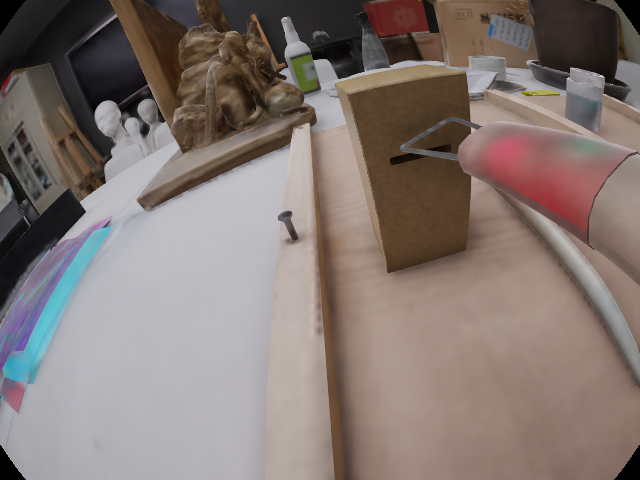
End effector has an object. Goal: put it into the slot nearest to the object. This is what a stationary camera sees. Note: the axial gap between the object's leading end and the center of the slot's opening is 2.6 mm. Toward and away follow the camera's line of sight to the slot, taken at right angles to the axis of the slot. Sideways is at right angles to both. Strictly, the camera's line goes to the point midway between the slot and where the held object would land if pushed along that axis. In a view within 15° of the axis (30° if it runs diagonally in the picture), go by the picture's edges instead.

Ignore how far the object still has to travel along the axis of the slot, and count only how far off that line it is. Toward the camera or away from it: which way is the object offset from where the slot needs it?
Toward
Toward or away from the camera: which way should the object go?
Away from the camera
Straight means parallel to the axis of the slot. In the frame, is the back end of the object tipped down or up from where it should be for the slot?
up
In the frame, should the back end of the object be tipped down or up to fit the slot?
down
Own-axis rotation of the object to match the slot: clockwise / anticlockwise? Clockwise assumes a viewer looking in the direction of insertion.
clockwise
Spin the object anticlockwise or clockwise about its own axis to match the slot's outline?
clockwise
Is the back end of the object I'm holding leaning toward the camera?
Yes.
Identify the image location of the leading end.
(425, 132)
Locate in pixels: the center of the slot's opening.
(421, 154)
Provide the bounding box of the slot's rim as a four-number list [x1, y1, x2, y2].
[389, 143, 451, 166]
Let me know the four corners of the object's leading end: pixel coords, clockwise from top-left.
(398, 146), (448, 117), (450, 120), (400, 149)
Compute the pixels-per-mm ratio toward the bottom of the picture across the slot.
2.8
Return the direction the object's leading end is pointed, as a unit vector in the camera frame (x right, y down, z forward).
[0.01, -0.45, 0.89]
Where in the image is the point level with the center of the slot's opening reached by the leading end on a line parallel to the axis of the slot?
(422, 130)
